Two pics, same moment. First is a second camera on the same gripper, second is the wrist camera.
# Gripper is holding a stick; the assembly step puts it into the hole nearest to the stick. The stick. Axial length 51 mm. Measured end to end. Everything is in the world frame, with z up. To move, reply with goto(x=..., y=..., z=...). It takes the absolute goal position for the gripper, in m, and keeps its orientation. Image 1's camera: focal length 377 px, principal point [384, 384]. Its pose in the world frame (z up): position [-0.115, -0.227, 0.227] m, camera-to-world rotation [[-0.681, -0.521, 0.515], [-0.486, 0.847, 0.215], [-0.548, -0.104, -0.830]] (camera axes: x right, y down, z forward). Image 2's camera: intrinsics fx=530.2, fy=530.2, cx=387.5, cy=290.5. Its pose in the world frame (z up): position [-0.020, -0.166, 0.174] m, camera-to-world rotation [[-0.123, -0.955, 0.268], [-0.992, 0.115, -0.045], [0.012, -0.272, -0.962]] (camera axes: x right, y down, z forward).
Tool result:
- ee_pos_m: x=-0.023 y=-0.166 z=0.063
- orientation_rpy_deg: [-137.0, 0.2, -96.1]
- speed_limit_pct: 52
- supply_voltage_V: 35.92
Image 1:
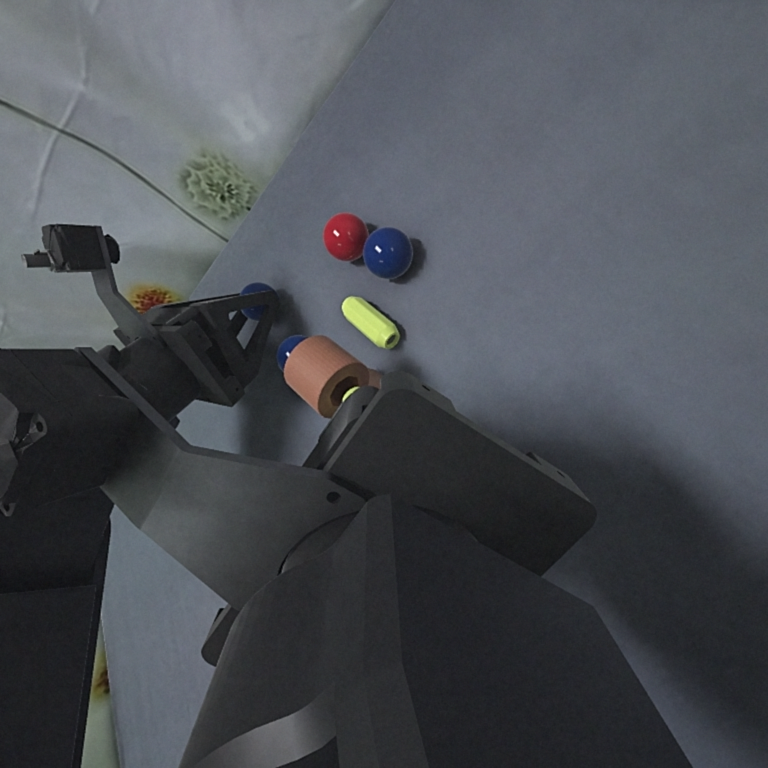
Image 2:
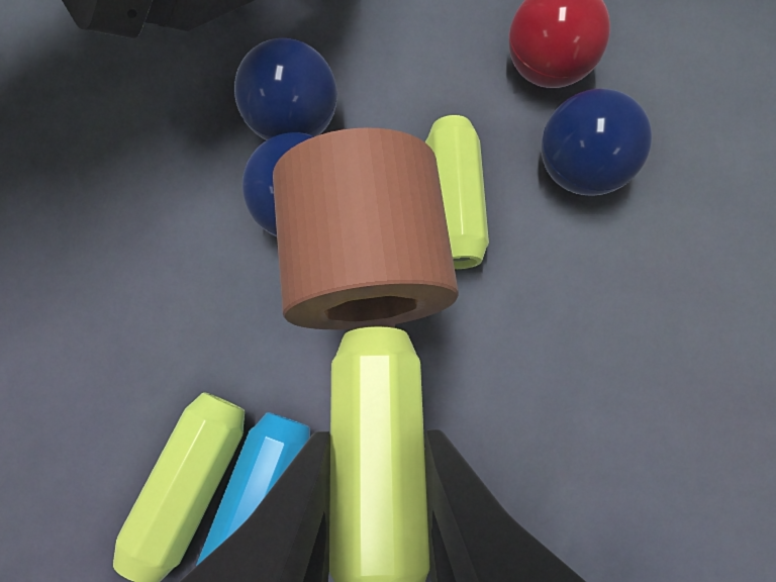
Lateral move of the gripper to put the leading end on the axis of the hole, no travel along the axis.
goto(x=-0.023, y=-0.166, z=0.065)
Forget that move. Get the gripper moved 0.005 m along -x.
goto(x=-0.028, y=-0.166, z=0.063)
